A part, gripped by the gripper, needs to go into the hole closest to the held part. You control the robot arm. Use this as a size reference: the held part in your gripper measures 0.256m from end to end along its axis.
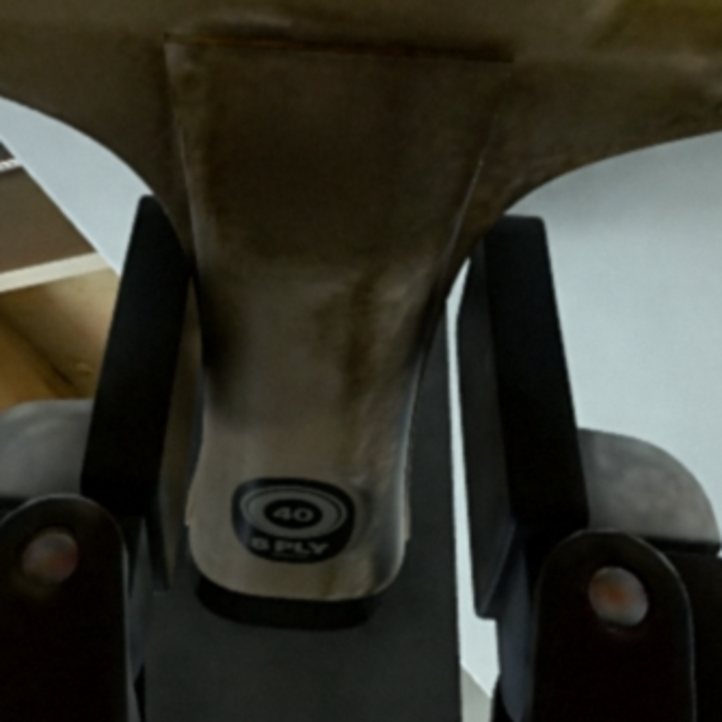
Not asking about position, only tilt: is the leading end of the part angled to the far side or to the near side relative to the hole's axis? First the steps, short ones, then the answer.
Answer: Leading end at (297, 518)
50 mm back along its center line: (319, 349)
If it were straight, that would be at (326, 338)
The difference has a component of 11.4 px to the near side
At about 7.3 px/mm, that's 11.4 / 7.3 = 1.6 mm
Its rear end leans asin(1.6 / 50) = 2° that way, so its leading end points to the far side
Answer: Far side

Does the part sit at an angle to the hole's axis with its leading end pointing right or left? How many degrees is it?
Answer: Right, 1°

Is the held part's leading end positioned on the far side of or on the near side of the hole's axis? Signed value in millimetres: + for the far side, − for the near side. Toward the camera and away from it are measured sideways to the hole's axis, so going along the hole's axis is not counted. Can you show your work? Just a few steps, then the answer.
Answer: Leading end at (297, 518), hole at (289, 548)
Gap along the axis ≈ 20.3 mm
Pushed straight in, it lands at (288, 570)
Its miss has a component of 22.3 px to the near side
Scale that way ≈ 5.96 px/mm
Offset = 22.3 / 5.96 = 3.7 mm
Answer: -3.7

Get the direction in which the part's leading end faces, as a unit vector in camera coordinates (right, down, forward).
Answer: [-0.04, 0.65, 0.75]

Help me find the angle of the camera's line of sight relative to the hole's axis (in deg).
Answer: 23°
